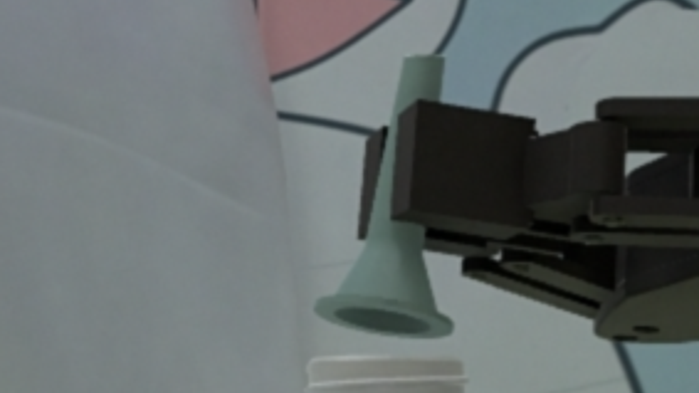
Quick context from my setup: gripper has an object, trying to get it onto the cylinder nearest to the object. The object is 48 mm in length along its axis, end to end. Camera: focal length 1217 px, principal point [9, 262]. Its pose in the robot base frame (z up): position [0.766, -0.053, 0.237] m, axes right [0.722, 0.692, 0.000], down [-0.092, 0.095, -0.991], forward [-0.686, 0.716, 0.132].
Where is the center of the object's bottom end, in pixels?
[382, 320]

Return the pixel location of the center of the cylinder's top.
[384, 357]

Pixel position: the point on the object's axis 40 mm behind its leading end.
[419, 90]

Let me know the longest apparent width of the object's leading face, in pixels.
141 px

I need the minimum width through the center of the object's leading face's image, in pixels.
30 px

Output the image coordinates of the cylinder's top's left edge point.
[308, 358]

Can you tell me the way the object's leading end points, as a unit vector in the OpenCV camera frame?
[-0.22, 0.95, -0.21]

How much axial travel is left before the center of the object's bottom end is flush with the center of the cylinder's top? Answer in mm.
5.9 mm

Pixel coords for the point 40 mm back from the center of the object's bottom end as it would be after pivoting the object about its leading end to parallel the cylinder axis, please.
[372, 78]

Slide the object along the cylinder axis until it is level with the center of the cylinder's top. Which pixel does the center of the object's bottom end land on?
[383, 357]

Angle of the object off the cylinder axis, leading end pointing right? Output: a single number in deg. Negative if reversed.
-10.7

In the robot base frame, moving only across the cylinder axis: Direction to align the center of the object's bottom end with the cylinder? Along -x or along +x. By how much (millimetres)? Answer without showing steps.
0.0 mm

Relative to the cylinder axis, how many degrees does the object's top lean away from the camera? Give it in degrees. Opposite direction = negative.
8.5

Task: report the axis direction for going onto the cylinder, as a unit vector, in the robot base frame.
[0.00, 0.00, -1.00]

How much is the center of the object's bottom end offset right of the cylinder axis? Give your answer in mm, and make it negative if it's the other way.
-0.1

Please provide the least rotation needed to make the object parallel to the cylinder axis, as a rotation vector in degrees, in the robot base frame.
[12, -6, 0]
